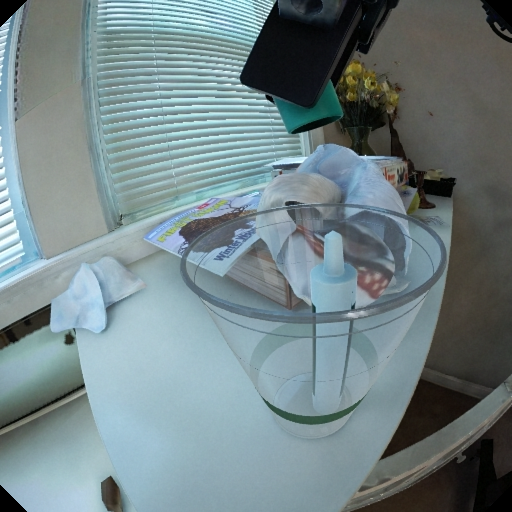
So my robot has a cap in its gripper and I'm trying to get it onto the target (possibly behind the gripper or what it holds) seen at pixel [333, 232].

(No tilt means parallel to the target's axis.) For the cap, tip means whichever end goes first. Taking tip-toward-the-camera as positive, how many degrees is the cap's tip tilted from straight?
5 degrees
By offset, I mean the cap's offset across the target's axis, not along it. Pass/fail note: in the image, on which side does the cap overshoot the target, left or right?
Left
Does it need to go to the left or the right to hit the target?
right
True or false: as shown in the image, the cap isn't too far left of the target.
False
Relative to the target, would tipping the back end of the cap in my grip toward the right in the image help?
Yes
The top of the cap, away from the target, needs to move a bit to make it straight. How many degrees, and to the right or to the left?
13° to the right
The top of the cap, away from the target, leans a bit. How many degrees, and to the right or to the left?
13° to the left
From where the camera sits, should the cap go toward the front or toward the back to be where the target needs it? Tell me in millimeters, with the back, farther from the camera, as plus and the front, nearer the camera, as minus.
+3.1 mm
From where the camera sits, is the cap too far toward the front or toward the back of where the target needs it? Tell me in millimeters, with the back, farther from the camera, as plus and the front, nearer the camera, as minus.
-3.1 mm
